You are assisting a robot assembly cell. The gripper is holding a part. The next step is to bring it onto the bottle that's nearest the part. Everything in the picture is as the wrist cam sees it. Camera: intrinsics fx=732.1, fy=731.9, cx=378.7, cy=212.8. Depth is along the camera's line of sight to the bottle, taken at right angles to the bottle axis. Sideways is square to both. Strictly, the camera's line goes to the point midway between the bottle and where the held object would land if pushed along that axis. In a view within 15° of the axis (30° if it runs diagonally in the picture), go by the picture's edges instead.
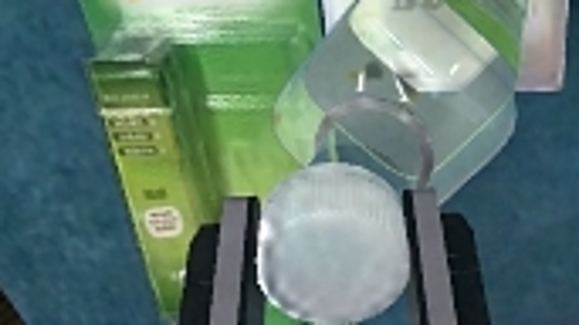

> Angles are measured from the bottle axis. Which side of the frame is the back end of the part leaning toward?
Right

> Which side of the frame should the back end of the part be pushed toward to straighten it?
Left

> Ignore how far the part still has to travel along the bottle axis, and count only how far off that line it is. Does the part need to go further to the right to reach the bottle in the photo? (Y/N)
Y
